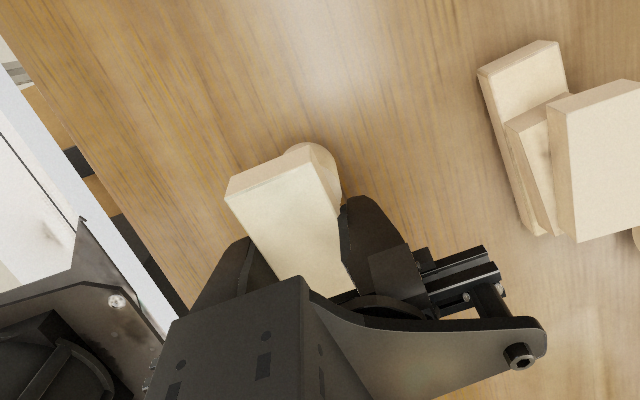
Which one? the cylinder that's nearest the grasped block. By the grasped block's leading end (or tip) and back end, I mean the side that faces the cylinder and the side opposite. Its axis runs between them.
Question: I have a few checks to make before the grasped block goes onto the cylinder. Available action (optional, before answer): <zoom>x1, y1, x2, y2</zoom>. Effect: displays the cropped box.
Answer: <zoom>190, 110, 410, 330</zoom>
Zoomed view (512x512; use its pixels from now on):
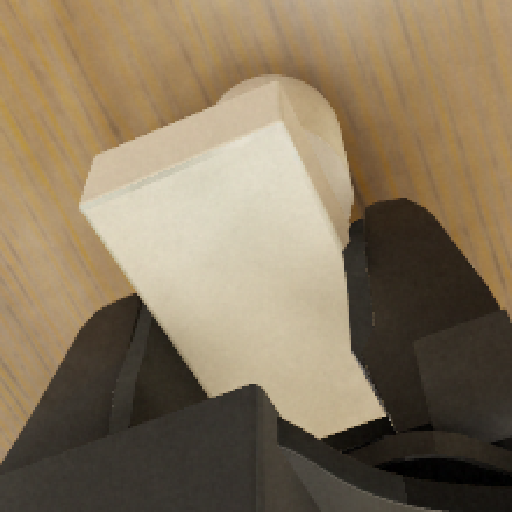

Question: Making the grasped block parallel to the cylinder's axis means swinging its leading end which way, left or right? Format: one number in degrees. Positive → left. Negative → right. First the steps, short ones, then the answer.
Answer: Leading end at x=271, y=271
10 mm back along its center line: x=272, y=309
If it were straight, that would be at x=271, y=304
The difference has a component of 1.1 px right
At about 6.53 px/mm, that's 1.1 / 6.53 = 0.2 mm
Its back end leans asin(0.2 / 10) = 1° that way, so its leading end points left
Answer: -1

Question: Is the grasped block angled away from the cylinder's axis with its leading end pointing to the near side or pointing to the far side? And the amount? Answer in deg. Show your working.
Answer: Leading end at x=271, y=271
10 mm back along its center line: x=272, y=309
If it were straight, that would be at x=271, y=304
The difference has a component of 5.3 px to the far side
At about 5.54 px/mm, that's 5.3 / 5.54 = 1.0 mm
Its back end leans asin(1.0 / 10) = 6° that way, so its leading end points to the near side
Answer: Near side, 6 deg

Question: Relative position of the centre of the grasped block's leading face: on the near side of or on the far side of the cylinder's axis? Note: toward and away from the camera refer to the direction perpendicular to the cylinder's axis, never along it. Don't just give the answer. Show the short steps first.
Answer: Leading end at x=271, y=271, cylinder at x=275, y=199
Gap along the axis ≈ 23.8 mm
Pushed straight on, it lands at x=271, y=207
Its miss has a component of 7.8 px to the far side
Scale that way ≈ 4.83 px/mm
Offset = 7.8 / 4.83 = 1.6 mm
Answer: Far side

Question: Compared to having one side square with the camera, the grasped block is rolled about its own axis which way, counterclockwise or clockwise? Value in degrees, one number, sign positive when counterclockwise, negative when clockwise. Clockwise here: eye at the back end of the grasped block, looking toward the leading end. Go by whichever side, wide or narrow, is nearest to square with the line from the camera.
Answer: 23
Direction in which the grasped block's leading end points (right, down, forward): [-0.05, -0.52, 0.85]
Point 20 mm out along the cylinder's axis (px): x=276, y=251
